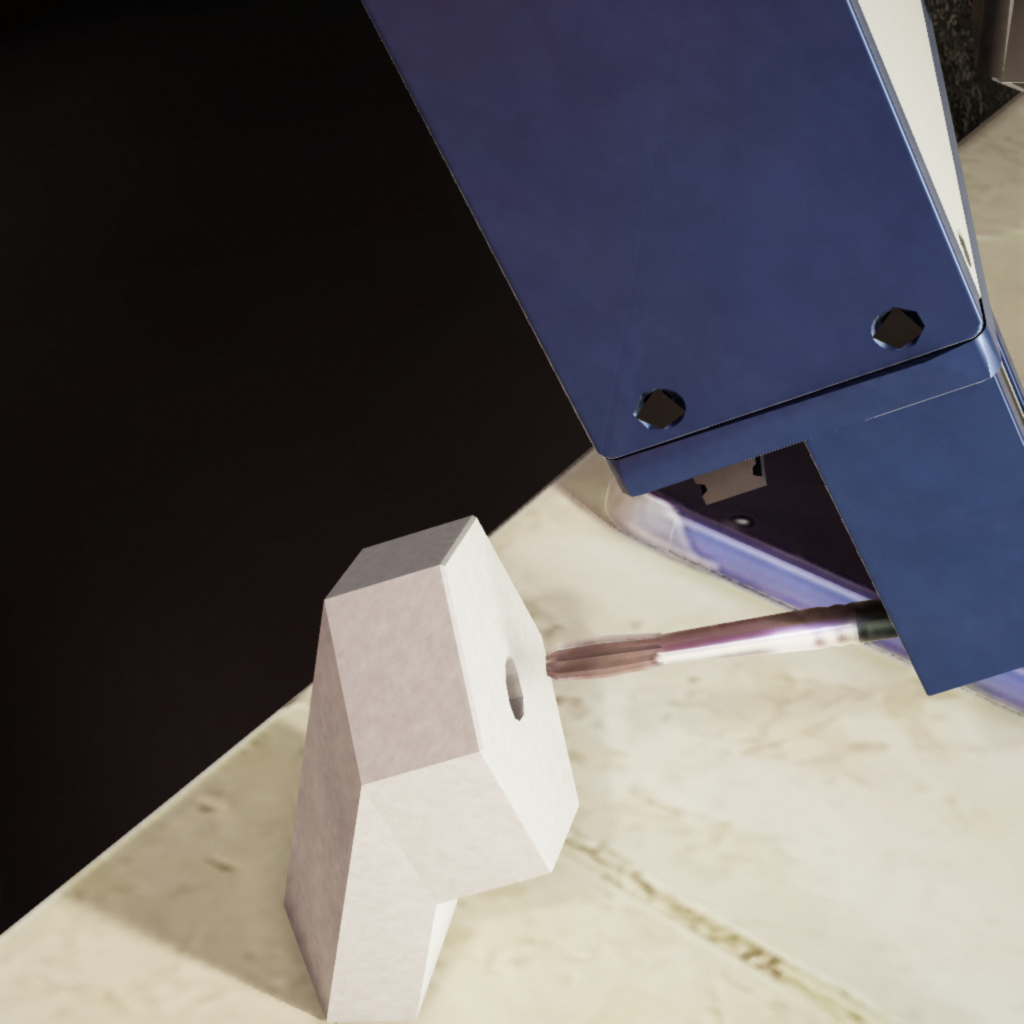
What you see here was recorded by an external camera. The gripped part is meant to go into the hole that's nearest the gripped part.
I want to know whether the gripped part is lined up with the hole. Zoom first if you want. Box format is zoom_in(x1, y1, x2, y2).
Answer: zoom_in(400, 540, 700, 840)
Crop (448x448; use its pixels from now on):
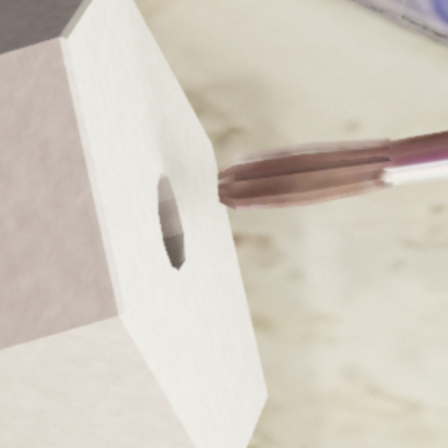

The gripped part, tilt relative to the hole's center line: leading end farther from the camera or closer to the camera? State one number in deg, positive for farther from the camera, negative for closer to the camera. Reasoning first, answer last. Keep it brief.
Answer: If it were straight, the gripped part would be seen about 77° from end-on
It's seen about 83° from end-on
Its tail end leans 83 - 77 = 6° farther from the camera, so its leading end points closer to the camera
Answer: -6

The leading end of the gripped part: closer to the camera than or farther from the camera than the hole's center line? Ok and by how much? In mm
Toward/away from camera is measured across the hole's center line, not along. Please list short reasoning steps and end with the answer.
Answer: Leading end at (218, 185), hole at (171, 223)
Gap along the axis ≈ 4.8 mm
Pushed straight in, it lands at (172, 199)
Its miss has a component of 8.5 px farther from the camera
Scale that way ≈ 2.46 px/mm
Offset = 8.5 / 2.46 = 3.5 mm
Answer: 3.5 mm farther

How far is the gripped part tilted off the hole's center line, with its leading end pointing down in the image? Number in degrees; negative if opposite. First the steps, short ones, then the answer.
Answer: Leading end at (218, 185)
20 mm back along its center line: (422, 157)
If it were straight, that would be at (412, 128)
The difference has a component of 29.9 px down in the image
At about 10.38 px/mm, that's 29.9 / 10.38 = 2.9 mm
Its tail end leans asin(2.9 / 20) = 8° that way, so its leading end points up in the image
Answer: -8

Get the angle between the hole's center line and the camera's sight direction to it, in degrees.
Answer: 76

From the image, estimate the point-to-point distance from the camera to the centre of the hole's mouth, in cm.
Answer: 47.9 cm

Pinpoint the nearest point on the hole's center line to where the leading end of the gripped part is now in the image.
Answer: (217, 210)
